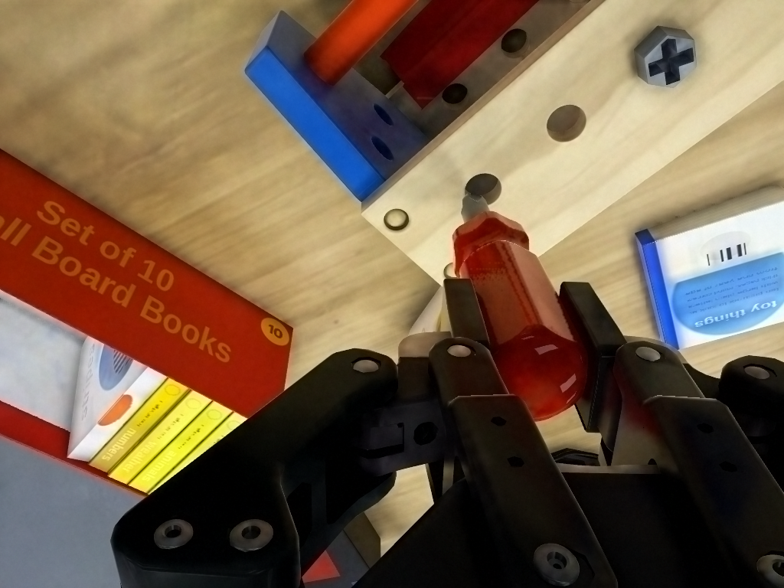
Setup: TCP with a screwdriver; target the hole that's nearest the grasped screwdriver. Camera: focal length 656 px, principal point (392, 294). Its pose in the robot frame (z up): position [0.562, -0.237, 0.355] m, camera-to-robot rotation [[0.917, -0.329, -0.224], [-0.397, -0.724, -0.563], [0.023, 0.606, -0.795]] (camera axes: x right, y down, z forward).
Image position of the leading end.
(470, 197)

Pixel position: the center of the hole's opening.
(483, 190)

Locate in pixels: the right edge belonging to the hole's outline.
(501, 185)

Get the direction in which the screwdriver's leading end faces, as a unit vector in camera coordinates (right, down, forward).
[0.00, -0.44, 0.90]

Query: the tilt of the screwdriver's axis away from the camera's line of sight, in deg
19

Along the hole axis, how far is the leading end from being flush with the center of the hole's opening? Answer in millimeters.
6.3 mm

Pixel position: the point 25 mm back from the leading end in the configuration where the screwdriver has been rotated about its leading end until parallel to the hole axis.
(478, 230)

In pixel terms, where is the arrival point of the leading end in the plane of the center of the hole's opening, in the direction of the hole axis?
(468, 189)

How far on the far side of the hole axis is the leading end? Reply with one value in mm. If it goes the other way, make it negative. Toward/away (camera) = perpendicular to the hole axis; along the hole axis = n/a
-2.0

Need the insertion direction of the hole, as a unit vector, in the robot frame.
[0.00, 0.00, -1.00]

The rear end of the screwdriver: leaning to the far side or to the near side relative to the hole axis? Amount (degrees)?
11° to the near side

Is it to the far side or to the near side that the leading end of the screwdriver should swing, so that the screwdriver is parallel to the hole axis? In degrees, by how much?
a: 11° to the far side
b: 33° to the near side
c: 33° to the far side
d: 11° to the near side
d

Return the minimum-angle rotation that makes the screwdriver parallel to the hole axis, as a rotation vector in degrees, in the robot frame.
[11, -3, 0]

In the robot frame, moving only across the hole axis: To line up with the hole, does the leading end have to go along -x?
No

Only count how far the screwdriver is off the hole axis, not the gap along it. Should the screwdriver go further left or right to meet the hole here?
right

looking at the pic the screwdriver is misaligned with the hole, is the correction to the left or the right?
to the right

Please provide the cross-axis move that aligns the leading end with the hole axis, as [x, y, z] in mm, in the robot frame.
[5.5, -2.6, 0.0]
